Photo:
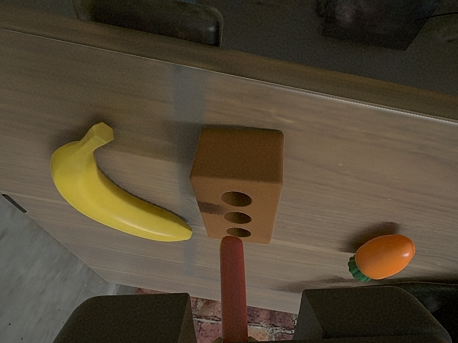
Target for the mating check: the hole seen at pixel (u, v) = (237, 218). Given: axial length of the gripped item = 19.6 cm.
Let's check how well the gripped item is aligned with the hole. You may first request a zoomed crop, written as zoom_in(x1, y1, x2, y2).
zoom_in(120, 160, 300, 340)
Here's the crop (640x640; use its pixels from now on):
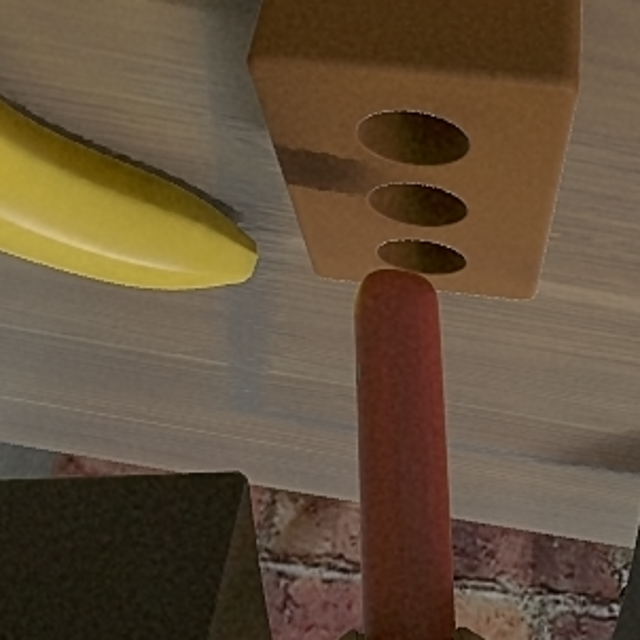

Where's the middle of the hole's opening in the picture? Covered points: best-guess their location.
[417, 205]

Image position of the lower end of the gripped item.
[395, 276]

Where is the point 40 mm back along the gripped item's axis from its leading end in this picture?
[385, 515]

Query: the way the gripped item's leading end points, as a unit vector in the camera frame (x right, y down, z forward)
[0.04, -0.77, 0.63]

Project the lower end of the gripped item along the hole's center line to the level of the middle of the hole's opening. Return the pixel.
[407, 182]

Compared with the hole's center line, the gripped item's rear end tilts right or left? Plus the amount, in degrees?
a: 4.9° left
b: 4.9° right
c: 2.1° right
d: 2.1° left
b

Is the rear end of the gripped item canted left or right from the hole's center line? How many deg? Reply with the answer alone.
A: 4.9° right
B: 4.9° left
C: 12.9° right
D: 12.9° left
A

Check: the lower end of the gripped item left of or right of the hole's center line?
left

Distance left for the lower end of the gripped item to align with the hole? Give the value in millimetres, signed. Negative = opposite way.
-2.4

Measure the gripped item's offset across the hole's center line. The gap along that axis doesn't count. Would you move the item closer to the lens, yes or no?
No

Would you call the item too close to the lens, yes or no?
Yes

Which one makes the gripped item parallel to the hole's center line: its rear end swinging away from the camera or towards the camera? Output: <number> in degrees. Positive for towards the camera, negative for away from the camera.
-5.2
